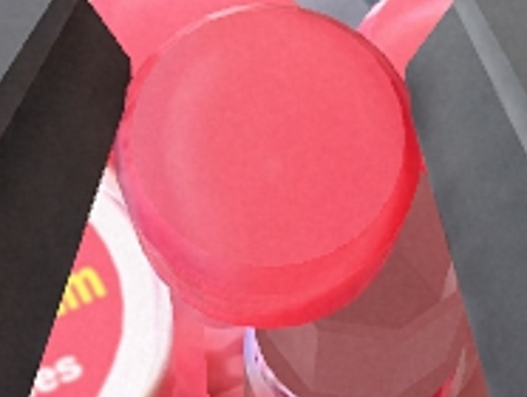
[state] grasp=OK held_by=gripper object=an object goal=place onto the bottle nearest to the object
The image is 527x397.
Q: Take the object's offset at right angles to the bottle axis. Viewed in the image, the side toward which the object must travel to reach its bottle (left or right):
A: Right
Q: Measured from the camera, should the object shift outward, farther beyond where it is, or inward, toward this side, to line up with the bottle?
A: Inward
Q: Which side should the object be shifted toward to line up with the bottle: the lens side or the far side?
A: the lens side
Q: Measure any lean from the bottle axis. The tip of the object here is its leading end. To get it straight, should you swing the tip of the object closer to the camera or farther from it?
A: closer
